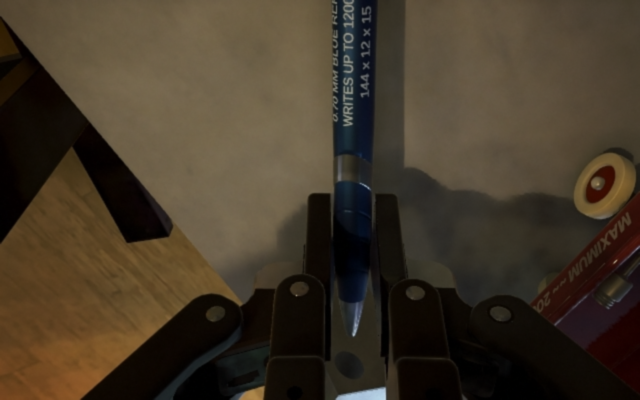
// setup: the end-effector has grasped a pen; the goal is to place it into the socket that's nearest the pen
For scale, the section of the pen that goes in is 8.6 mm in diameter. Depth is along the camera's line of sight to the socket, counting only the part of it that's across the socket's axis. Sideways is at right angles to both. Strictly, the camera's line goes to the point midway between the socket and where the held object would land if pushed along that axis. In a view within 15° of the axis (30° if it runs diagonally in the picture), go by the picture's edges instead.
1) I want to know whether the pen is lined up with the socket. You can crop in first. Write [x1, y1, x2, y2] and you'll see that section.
[290, 220, 470, 400]
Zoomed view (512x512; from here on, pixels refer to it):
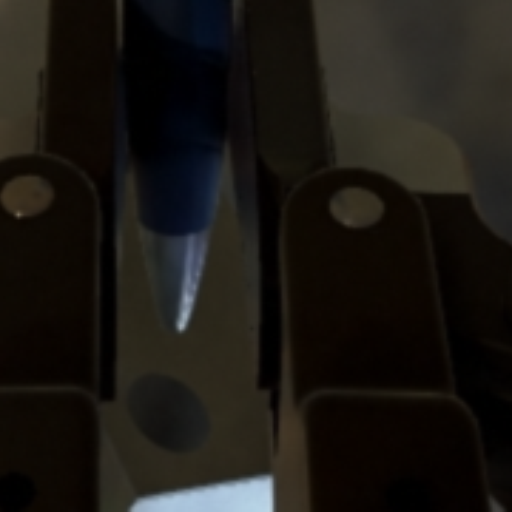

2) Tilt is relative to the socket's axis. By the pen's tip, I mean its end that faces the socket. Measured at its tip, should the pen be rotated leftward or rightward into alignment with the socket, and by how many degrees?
Leftward, 26°

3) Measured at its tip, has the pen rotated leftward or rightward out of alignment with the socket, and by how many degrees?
Rightward, 26°

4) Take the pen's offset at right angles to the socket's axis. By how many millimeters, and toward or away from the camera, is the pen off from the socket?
3.1 mm away from the camera.

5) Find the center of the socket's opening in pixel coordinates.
[168, 412]

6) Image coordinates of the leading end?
[173, 325]

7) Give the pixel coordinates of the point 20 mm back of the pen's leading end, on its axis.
[175, 174]

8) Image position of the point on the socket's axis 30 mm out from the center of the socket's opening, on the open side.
[298, 237]

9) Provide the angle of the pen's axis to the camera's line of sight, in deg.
51

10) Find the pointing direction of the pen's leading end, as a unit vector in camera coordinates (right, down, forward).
[0.01, 0.89, 0.45]

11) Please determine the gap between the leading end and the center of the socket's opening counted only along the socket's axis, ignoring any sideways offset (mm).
7.8
